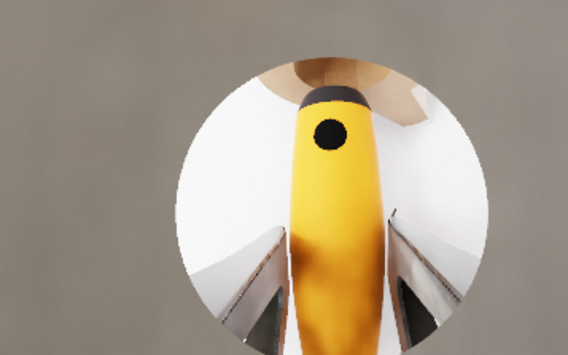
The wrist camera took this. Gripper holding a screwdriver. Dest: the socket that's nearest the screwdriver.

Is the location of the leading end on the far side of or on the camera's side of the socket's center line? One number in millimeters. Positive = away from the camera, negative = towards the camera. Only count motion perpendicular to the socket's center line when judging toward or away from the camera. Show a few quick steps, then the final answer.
Leading end at (333, 97), socket at (343, 65)
Gap along the axis ≈ 4.0 mm
Pushed straight in, it lands at (333, 85)
Its miss has a component of 20.2 px away from the camera
Scale that way ≈ 2.03 px/mm
Offset = 20.2 / 2.03 = 10.0 mm
So: 10.0

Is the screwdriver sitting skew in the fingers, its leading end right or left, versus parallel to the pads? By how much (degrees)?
0 degrees

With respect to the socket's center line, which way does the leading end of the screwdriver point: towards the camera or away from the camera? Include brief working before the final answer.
If it were straight, the screwdriver would be seen about 59° from end-on
It's seen about 65° from end-on
Its tail end leans 65 - 59 = 6° away from the camera, so its leading end points towards the camera
So: Towards

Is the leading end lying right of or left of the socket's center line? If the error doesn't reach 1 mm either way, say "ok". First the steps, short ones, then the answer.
Leading end at (333, 97), socket at (343, 65)
Gap along the axis ≈ 4.0 mm
Pushed straight in, it lands at (333, 85)
Its miss has a component of 10.9 px left
Scale that way ≈ 3.51 px/mm
Offset = 10.9 / 3.51 = 3.1 mm
So: Left
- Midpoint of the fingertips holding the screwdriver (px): (337, 240)
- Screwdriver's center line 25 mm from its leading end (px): (335, 180)
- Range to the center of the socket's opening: 12.3 cm
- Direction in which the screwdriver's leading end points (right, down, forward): [-0.02, -0.97, 0.23]
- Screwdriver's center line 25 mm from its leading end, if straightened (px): (336, 177)
